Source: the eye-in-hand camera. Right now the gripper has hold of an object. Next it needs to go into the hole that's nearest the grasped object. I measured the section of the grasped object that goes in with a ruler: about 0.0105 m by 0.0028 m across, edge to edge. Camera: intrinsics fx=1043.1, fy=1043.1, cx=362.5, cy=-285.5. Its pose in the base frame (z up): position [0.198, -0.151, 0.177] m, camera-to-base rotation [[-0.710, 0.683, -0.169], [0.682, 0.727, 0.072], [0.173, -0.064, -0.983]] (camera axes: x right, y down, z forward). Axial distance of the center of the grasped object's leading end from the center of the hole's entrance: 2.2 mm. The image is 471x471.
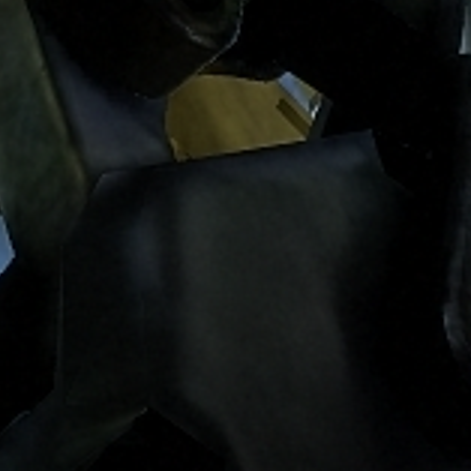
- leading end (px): (312, 113)
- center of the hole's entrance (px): (300, 124)
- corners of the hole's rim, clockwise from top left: (280, 95), (324, 140), (320, 153), (276, 108)
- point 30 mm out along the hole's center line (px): (422, 29)
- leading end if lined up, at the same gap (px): (309, 117)
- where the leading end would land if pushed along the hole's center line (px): (304, 120)
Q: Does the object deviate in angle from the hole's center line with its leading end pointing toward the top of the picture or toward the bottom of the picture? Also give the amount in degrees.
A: up, 0.3°
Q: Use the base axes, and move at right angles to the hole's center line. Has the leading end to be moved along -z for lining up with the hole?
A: no
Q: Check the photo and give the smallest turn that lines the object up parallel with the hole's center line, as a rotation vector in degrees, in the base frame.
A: [0, 0, 0]
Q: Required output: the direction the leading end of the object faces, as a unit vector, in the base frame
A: [0.91, -0.01, -0.41]
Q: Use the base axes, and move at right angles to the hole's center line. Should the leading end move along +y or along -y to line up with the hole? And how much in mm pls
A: 0 mm
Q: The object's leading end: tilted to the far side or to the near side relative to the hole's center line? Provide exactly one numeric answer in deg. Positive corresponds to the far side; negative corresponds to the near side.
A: 0.1
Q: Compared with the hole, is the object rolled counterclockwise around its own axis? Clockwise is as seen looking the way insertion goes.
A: yes
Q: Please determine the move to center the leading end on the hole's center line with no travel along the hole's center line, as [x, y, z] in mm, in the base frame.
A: [0.7, -0.5, 1.6]
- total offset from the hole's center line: 2 mm
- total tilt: 0.3°
